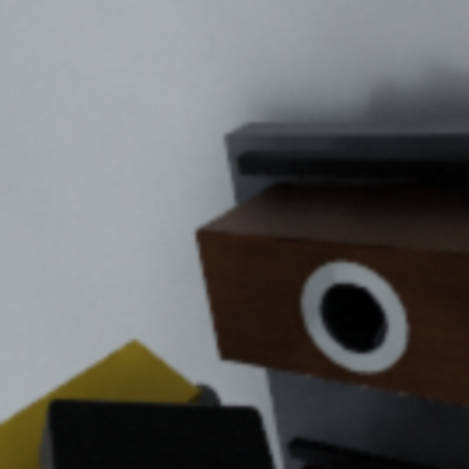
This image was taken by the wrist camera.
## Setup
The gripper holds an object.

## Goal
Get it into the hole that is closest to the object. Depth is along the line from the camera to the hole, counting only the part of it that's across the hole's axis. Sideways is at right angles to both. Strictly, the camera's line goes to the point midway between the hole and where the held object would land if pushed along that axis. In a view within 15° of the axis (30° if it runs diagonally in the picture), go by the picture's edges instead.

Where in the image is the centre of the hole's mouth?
(353, 318)

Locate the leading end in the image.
(207, 400)

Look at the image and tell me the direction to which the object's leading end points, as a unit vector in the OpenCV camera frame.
[0.63, -0.47, 0.62]

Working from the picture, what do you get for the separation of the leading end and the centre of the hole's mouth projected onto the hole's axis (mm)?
16.5 mm

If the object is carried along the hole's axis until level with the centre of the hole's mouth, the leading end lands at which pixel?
(289, 336)

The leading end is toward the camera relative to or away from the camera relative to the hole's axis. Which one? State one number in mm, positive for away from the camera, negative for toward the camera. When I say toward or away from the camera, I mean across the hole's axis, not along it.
9.8

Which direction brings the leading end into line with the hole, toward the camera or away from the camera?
Toward

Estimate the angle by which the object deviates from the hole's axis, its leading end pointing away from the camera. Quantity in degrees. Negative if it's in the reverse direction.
0
